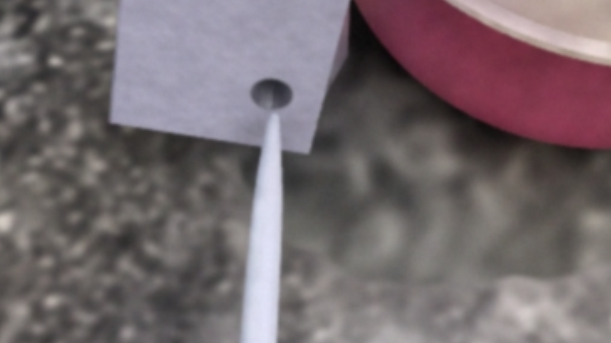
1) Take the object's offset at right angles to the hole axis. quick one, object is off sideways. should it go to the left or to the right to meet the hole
to the left
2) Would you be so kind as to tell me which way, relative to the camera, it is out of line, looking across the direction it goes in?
Away from the camera
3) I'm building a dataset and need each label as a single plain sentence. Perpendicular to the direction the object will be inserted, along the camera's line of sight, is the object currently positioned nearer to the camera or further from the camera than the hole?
It is positioned further from the camera.
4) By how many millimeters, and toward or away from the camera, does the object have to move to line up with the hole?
6 mm toward the camera.
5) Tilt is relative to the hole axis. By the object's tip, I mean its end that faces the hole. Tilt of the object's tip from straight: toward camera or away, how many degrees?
Toward, 2°
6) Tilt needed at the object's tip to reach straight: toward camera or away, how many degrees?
Away, 2°
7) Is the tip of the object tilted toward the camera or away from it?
toward
